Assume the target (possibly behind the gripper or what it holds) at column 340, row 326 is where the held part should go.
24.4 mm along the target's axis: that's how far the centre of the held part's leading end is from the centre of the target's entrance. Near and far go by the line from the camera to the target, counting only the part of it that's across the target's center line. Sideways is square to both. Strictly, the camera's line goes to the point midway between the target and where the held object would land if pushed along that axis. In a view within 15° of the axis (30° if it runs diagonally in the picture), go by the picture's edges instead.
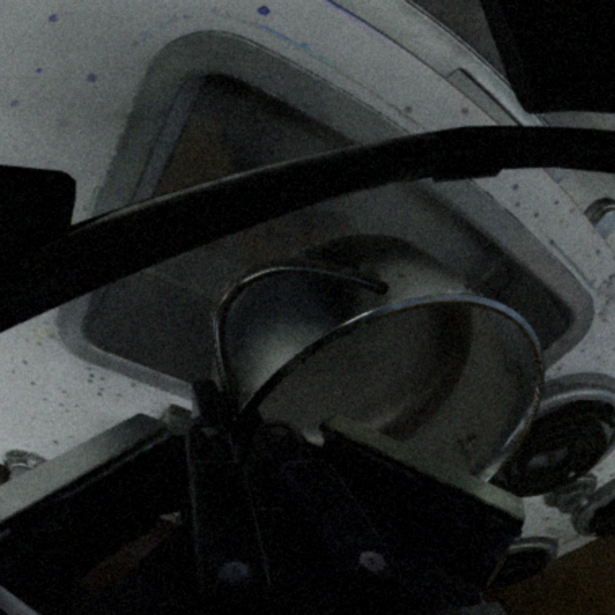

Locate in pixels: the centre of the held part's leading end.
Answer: (340, 352)

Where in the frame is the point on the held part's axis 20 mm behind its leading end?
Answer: (357, 381)

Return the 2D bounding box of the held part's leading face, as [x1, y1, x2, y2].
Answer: [225, 242, 441, 435]

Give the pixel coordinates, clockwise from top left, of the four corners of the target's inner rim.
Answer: (192, 58), (579, 322), (393, 465), (74, 341)

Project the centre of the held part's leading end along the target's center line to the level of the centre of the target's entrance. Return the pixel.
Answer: (334, 314)

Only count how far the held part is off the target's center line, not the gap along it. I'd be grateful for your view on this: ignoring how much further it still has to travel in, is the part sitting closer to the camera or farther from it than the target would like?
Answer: closer

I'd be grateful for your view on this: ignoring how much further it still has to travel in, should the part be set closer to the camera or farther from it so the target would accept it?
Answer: farther

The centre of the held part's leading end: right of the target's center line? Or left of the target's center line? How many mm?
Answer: 2 mm left

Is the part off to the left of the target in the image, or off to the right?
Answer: It's off to the left.

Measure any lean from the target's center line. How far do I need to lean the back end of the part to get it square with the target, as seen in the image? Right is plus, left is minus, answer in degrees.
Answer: -14.6°

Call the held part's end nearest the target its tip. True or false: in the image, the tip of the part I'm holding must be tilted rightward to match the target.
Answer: True

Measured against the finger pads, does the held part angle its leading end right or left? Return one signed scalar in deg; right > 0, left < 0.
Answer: -1.8

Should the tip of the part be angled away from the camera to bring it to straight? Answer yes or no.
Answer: no

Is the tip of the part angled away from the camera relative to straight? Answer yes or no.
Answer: yes
